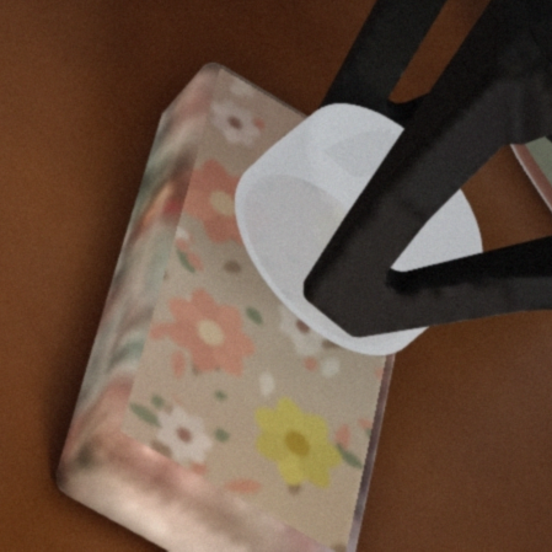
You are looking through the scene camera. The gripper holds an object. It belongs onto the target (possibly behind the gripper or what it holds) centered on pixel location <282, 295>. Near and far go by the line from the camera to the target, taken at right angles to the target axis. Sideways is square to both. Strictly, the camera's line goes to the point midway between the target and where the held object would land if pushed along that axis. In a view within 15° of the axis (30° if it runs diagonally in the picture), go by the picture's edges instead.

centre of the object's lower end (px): (325, 258)
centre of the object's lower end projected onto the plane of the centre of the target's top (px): (270, 314)
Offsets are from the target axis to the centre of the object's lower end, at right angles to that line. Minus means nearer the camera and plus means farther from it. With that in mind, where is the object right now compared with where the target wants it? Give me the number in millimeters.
-6 mm
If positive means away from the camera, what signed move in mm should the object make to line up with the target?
+6 mm
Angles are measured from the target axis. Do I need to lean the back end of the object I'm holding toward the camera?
Yes.
